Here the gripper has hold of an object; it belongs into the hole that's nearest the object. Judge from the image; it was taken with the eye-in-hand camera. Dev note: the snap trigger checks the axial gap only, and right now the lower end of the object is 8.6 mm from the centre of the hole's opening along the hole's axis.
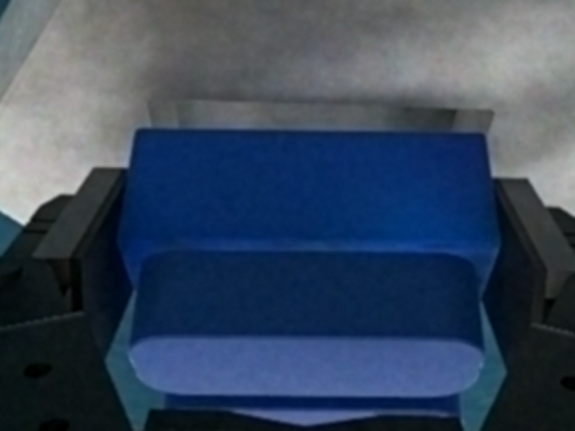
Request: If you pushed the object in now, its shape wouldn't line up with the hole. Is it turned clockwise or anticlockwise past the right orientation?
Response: It's turned anticlockwise past it.

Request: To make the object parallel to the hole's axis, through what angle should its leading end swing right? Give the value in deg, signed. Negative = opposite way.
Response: 0

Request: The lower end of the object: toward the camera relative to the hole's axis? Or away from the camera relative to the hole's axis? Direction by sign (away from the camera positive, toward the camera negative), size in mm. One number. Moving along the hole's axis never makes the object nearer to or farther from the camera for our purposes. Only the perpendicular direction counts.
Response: -6

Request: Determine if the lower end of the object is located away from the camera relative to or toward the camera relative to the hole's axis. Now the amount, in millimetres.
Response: toward, 6 mm

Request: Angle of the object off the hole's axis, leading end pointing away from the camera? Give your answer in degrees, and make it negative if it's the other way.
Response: 1

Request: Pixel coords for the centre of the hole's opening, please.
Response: (315, 193)

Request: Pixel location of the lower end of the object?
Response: (310, 215)

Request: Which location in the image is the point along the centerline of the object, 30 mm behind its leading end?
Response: (307, 365)

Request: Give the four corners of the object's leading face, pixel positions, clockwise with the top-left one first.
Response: (134, 123), (487, 128), (445, 285), (177, 282)

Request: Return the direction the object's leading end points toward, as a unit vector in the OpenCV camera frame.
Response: [0.01, -0.78, 0.63]

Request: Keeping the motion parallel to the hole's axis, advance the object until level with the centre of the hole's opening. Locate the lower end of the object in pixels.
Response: (311, 178)
